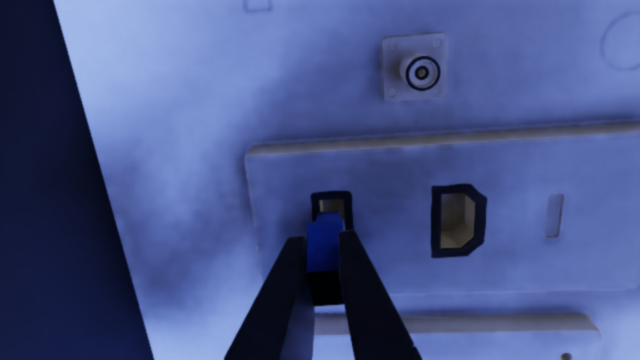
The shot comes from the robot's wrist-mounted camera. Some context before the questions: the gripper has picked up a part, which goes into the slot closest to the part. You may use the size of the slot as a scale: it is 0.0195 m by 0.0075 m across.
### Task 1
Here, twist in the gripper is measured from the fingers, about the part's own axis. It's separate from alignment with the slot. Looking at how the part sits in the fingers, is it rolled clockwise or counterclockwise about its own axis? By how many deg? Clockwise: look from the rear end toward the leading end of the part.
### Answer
1° clockwise
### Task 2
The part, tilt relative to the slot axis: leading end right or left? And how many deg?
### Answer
0°
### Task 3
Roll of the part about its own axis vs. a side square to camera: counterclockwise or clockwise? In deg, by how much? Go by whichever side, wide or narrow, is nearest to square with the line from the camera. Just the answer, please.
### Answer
12° counterclockwise
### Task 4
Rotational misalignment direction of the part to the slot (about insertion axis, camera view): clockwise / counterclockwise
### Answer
counterclockwise
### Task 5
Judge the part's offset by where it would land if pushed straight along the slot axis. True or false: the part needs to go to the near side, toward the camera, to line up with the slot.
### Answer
True
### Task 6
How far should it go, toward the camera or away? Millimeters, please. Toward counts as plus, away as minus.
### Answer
+2 mm
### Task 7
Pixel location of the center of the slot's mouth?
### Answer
(333, 228)
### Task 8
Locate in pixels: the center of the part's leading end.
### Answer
(332, 239)
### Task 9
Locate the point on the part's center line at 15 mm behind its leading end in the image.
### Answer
(330, 265)
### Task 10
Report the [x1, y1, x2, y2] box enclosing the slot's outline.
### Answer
[318, 198, 347, 256]
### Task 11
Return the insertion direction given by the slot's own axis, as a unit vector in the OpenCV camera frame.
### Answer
[0.07, -0.35, 0.93]
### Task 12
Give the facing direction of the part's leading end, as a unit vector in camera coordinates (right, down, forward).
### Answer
[0.07, -0.33, 0.94]
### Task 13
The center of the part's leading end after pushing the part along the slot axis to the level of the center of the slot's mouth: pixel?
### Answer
(333, 234)
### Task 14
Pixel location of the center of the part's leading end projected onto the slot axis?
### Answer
(333, 233)
